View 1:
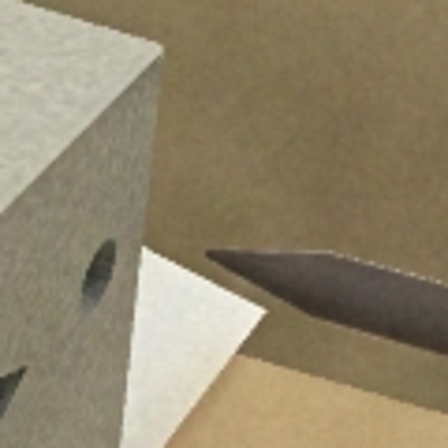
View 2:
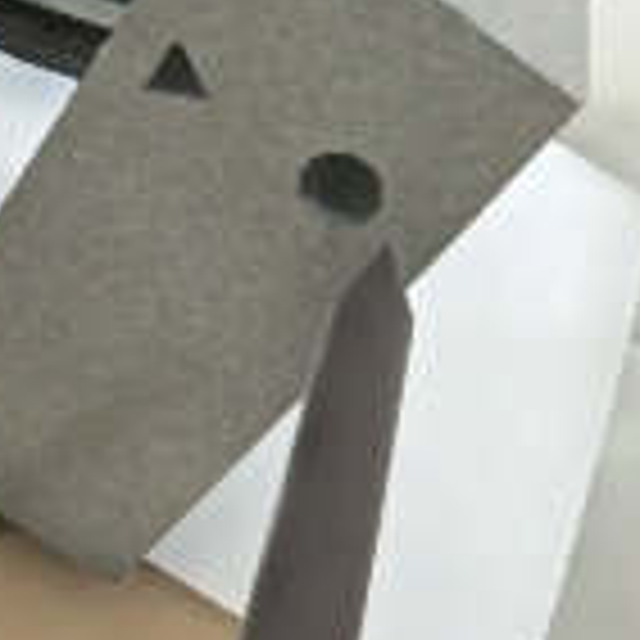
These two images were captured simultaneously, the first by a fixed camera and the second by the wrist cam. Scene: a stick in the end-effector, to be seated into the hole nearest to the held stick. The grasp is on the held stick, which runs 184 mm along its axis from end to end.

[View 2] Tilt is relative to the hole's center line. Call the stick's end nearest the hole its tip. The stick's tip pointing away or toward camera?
away

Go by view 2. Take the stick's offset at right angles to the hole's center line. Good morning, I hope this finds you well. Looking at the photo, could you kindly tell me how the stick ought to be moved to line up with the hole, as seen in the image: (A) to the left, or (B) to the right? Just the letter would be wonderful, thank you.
A

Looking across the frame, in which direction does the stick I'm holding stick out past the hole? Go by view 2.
To the right.

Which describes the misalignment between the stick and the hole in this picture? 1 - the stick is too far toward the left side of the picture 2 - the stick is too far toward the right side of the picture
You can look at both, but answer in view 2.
2

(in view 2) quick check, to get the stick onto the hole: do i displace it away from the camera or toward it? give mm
away from the camera, 2 mm

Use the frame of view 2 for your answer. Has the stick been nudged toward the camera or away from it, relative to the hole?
Toward it

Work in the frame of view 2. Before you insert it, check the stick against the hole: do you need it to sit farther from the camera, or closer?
Farther

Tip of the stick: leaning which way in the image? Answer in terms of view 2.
Left
